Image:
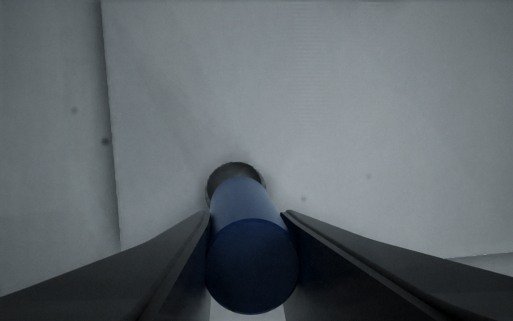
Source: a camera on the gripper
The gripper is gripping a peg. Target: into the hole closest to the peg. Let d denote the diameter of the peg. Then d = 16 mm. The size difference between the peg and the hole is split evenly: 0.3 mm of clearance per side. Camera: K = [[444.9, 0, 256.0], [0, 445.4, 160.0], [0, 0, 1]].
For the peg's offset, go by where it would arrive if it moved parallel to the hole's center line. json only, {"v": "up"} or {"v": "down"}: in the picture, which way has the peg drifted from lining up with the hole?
{"v": "down"}
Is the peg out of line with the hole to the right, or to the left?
right
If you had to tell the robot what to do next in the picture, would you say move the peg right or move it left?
I'd say move it left.
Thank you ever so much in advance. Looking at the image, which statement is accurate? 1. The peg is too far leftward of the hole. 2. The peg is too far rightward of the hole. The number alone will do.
2
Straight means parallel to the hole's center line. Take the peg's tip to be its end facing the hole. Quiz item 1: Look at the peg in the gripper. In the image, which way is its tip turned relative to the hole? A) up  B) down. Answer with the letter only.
A
